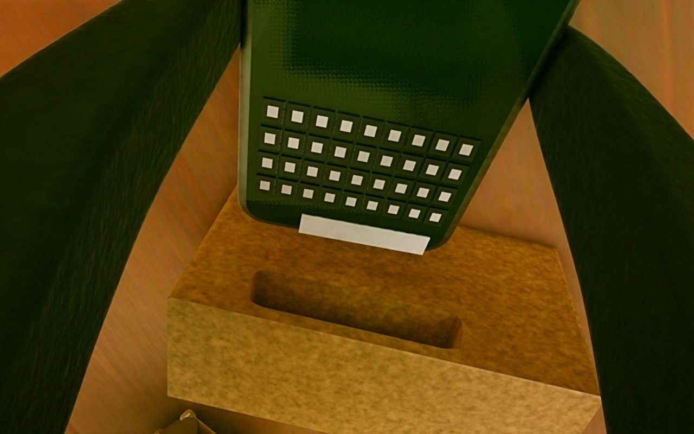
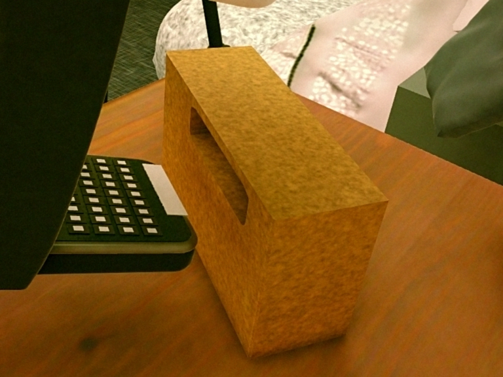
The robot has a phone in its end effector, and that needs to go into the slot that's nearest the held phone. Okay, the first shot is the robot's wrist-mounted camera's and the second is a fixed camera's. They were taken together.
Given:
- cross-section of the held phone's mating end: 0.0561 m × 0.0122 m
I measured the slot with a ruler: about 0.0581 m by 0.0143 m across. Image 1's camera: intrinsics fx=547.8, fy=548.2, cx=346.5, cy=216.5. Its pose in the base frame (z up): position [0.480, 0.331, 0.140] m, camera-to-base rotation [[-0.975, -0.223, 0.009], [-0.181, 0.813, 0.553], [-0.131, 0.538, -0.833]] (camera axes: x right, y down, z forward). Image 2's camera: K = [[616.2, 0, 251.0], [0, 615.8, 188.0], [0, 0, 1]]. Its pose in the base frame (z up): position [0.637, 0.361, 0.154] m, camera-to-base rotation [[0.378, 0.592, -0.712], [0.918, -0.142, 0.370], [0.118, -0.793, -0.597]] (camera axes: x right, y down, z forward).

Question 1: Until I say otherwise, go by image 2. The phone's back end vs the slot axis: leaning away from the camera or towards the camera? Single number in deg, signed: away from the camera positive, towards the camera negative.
-7
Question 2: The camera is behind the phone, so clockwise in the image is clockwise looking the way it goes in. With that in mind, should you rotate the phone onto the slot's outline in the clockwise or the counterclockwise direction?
Rotate it in the clockwise direction.
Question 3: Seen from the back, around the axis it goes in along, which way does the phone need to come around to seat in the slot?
Clockwise
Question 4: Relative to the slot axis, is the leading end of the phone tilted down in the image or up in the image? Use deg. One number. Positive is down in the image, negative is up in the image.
10
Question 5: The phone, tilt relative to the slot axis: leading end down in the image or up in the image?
down
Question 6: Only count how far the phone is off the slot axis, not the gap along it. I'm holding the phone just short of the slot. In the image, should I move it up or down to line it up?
up
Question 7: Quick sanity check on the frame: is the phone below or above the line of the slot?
Below
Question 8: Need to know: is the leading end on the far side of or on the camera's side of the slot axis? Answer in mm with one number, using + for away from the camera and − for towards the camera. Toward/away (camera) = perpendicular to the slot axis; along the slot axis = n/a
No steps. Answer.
1.8
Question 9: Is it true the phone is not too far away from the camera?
No
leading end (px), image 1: (343, 226)
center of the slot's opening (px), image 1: (355, 308)
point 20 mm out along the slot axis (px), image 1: (371, 249)
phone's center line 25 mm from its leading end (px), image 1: (360, 156)
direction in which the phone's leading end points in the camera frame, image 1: [-0.16, 0.67, 0.72]
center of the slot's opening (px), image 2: (215, 161)
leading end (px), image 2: (176, 210)
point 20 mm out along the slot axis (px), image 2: (160, 168)
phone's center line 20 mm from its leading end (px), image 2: (119, 208)
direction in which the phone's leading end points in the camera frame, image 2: [0.88, 0.04, 0.48]
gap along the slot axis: 16.0 mm
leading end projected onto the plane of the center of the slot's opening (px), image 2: (220, 203)
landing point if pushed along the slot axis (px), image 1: (333, 272)
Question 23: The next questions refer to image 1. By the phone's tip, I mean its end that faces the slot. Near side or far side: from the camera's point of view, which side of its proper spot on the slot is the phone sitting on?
Far side
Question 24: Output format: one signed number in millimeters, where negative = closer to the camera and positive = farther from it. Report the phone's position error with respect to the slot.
12.5
